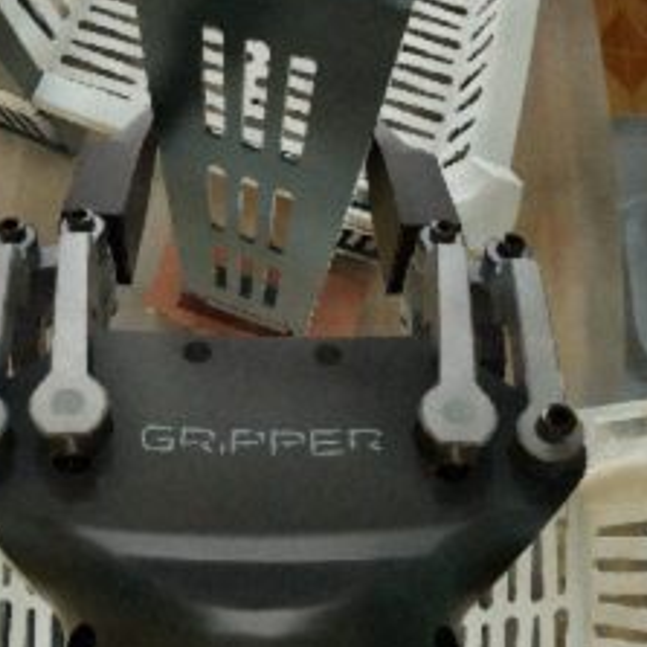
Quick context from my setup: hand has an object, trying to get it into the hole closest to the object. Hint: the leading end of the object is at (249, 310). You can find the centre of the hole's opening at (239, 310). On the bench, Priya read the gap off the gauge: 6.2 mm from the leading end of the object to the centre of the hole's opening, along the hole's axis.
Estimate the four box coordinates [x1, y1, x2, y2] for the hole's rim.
[176, 273, 302, 346]

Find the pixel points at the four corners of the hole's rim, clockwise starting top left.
(188, 273), (302, 312), (291, 346), (176, 306)

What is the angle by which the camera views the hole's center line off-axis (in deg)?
6

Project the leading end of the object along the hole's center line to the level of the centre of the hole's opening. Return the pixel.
(249, 311)

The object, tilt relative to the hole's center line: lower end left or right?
Left

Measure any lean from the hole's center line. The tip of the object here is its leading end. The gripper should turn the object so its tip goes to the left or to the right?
So the tip goes to the right.

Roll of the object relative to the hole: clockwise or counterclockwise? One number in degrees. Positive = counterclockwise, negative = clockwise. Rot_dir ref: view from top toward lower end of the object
-2

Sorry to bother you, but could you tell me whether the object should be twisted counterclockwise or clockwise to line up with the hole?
Counterclockwise

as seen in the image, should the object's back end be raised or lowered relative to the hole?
it should be lowered.

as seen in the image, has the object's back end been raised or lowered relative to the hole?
it's been raised.

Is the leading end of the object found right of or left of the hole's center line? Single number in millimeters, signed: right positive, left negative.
4.6
